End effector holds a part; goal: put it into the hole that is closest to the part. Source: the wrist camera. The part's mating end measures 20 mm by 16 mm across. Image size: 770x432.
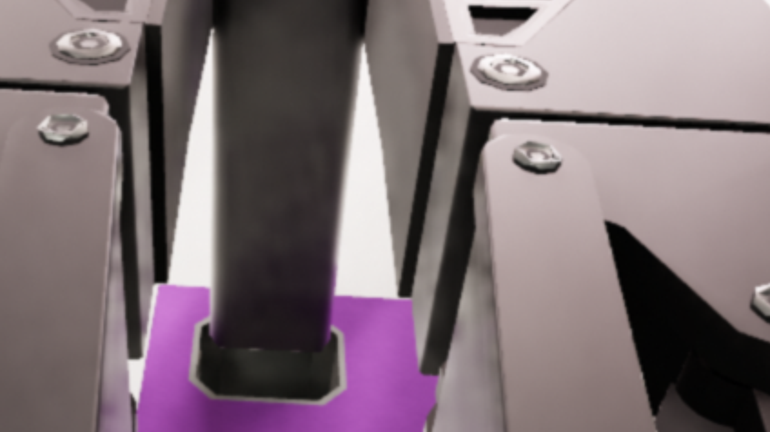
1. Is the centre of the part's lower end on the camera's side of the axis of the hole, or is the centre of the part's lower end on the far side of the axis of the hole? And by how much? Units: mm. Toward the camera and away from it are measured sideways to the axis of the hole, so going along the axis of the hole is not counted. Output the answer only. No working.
5 mm to the far side

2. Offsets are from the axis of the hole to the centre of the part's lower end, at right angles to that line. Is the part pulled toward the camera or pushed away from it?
pushed

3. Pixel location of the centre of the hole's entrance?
(268, 355)

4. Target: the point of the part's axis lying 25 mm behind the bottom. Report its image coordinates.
(277, 211)

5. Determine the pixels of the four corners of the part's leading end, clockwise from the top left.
(222, 303), (318, 308), (319, 358), (218, 354)

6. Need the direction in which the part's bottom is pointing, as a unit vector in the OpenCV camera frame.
[-0.06, 0.78, 0.63]

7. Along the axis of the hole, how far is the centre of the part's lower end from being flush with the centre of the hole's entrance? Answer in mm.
1 mm

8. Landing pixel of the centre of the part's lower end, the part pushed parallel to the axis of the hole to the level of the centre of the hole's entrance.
(269, 336)
